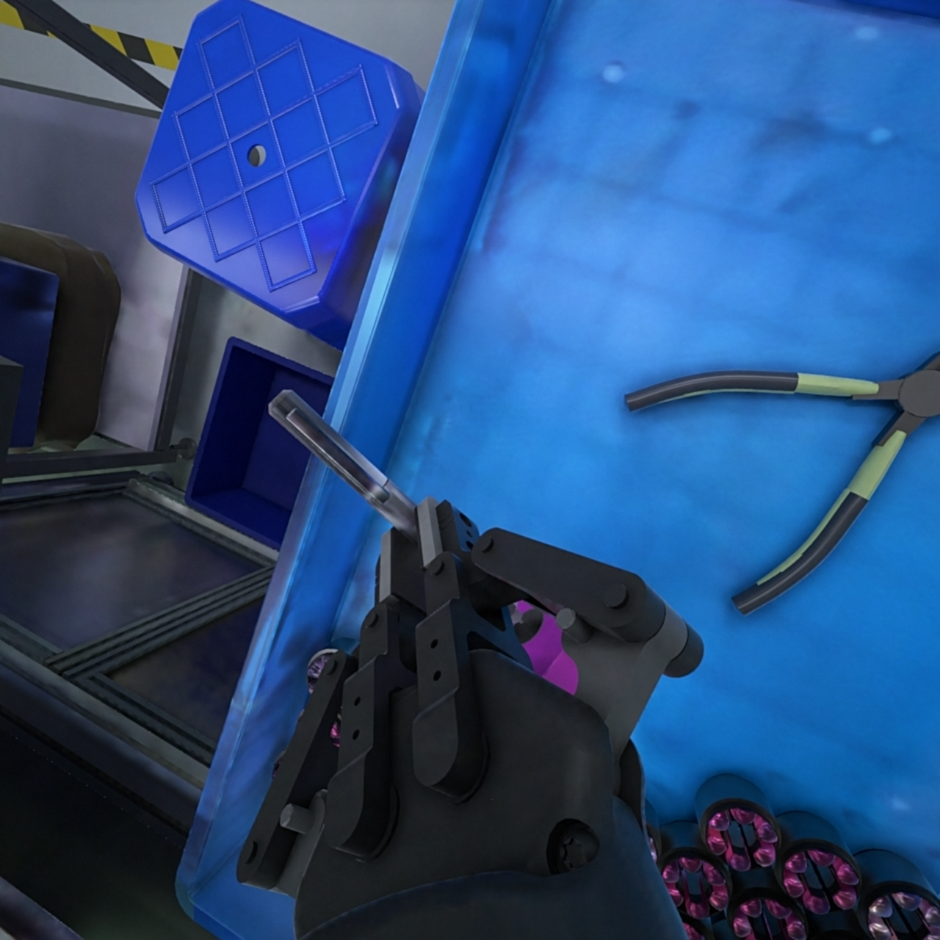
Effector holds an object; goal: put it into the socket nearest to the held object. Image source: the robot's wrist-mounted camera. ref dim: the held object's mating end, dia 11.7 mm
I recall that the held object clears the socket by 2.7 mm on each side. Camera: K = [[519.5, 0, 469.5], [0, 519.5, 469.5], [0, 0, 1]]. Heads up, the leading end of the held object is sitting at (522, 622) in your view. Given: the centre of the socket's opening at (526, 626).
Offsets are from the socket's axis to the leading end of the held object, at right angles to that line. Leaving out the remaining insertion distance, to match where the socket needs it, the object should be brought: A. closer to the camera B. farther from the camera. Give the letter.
B

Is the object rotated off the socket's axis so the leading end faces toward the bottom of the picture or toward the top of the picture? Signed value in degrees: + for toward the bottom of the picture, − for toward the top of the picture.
-1

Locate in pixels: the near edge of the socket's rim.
(535, 634)

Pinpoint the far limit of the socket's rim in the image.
(518, 618)

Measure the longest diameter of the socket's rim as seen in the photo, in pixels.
41

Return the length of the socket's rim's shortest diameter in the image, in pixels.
23

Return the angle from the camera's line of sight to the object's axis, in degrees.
57

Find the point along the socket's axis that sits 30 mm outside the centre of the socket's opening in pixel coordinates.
(478, 581)

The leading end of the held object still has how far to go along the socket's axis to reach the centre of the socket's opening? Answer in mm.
3.8 mm

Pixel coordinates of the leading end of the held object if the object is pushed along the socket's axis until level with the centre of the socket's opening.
(528, 628)
